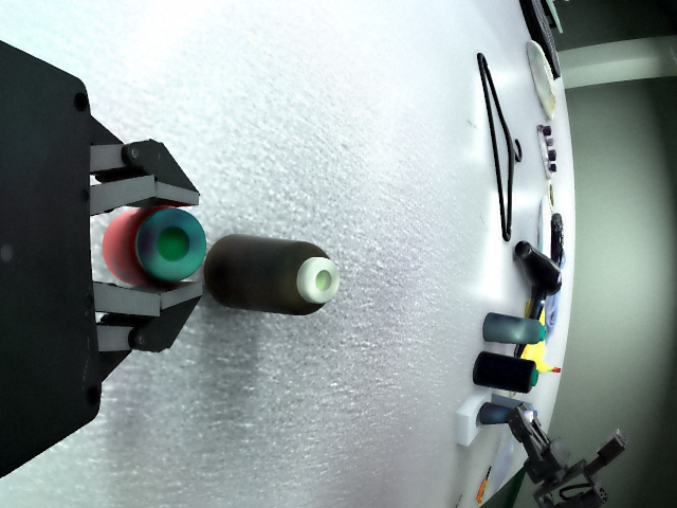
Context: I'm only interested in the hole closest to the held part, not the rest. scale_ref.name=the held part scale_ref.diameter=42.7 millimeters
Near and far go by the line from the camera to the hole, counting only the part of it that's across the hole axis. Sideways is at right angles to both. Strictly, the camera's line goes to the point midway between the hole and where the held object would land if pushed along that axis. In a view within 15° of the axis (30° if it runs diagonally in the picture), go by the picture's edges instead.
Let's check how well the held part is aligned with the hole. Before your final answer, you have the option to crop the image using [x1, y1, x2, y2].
[440, 350, 550, 460]
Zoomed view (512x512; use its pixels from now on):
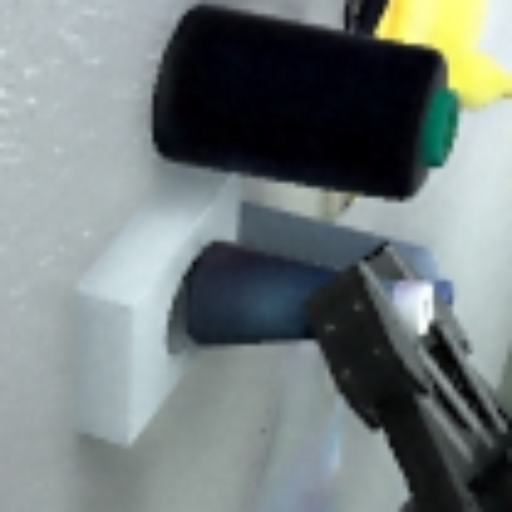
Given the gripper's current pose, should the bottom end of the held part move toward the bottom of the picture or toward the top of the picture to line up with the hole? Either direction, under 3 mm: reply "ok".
Down
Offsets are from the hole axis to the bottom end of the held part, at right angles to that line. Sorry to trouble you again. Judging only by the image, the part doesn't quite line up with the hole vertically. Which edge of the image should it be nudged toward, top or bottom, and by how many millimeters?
Bottom, 6 mm
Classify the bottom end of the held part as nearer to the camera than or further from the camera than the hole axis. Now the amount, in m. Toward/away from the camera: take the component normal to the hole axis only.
Can't tell exactly from this view: probably between 0.029 m nearer and 0.002 m nearer. A closer look or another angle would help.
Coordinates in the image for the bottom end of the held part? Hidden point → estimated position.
(205, 292)
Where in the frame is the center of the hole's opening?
(190, 304)
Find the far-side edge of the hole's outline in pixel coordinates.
(206, 308)
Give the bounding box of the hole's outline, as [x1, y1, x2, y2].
[165, 251, 213, 357]
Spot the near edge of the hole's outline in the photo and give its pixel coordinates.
(173, 300)
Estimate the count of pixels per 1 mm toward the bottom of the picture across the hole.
2.5
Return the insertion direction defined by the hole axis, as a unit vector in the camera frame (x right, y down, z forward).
[-0.68, -0.01, 0.73]
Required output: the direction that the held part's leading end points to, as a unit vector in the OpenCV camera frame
[-0.67, 0.15, 0.72]
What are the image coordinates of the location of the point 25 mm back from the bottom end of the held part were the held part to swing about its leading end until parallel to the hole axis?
(263, 307)
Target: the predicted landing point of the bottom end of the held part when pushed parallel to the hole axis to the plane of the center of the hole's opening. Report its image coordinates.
(188, 288)
